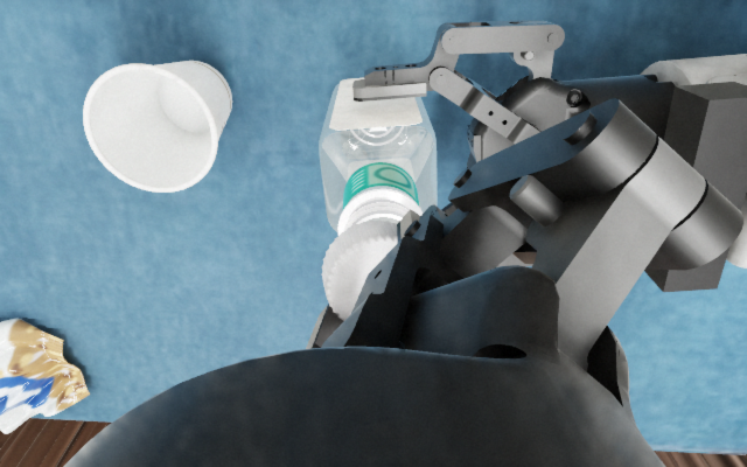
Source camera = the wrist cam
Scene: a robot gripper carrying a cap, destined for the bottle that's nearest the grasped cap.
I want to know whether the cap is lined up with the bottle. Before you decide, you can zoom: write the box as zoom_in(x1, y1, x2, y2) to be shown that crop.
zoom_in(270, 180, 470, 380)
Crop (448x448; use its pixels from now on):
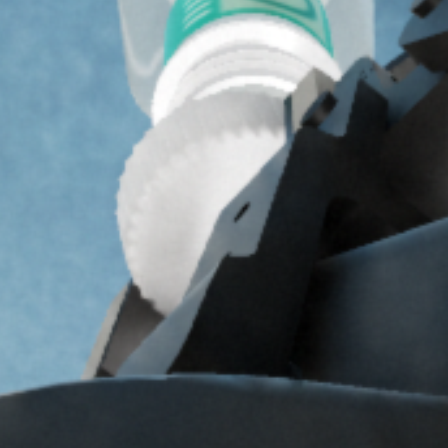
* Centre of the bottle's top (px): (252, 152)
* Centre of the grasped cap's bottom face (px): (231, 196)
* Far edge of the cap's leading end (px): (235, 294)
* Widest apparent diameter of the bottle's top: 170 px
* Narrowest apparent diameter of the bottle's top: 148 px
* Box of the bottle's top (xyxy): [167, 75, 337, 224]
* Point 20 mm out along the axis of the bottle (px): (255, 214)
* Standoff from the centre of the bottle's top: 22.1 mm
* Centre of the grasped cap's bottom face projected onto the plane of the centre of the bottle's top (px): (230, 129)
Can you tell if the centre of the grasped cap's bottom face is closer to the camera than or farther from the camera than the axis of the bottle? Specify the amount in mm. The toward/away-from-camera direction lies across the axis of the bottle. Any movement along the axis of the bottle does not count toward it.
4.9 mm closer
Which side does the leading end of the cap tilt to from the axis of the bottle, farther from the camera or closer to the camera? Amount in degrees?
3.4° farther
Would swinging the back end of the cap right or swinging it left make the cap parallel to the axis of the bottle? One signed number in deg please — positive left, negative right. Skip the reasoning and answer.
10.7
